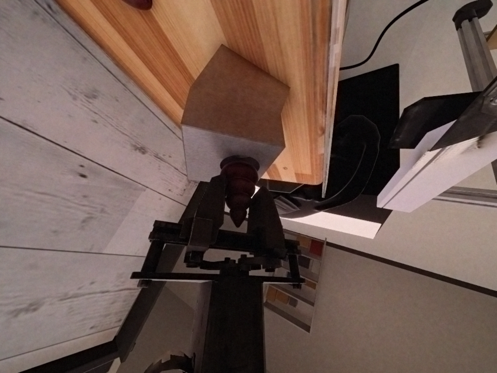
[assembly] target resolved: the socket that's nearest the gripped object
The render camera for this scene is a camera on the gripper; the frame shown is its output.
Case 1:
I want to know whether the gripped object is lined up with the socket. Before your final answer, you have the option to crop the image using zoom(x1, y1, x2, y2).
zoom(180, 130, 310, 260)
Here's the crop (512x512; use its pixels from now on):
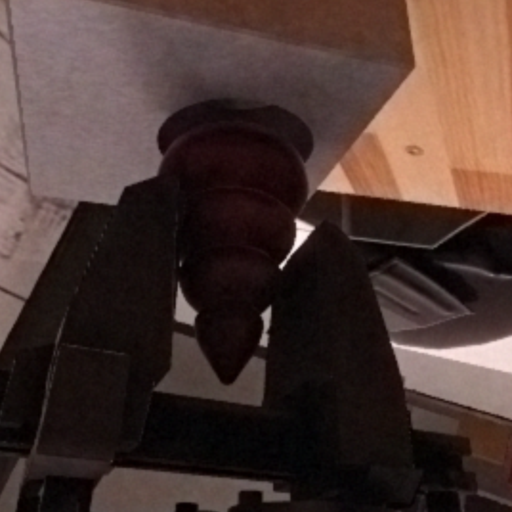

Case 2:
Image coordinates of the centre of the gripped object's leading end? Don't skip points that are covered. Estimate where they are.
[233, 163]

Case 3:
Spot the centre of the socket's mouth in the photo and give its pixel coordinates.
[236, 146]

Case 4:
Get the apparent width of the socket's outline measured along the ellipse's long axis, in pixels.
157 px

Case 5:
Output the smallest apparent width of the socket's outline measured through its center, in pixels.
86 px

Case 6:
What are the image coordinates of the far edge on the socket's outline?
[235, 184]

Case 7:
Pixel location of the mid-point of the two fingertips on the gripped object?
[234, 229]

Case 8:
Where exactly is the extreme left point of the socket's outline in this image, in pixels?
[157, 144]

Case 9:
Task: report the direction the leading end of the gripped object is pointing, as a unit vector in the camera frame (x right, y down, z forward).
[-0.01, -0.82, 0.57]

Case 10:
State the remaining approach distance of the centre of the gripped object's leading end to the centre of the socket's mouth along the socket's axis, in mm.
5 mm

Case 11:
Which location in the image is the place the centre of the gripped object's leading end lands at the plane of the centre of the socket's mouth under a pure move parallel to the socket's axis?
[234, 146]

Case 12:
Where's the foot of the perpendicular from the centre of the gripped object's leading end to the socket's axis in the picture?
[235, 163]

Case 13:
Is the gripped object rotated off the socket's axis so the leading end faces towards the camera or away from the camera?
Away

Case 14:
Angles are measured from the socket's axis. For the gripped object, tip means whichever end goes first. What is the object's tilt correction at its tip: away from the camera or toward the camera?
The tip needs 9° toward the camera.

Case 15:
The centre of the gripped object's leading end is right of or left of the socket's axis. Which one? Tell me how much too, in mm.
0 mm

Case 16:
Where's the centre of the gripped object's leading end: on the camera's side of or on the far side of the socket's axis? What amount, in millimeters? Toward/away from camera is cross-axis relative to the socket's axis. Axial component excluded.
0 mm
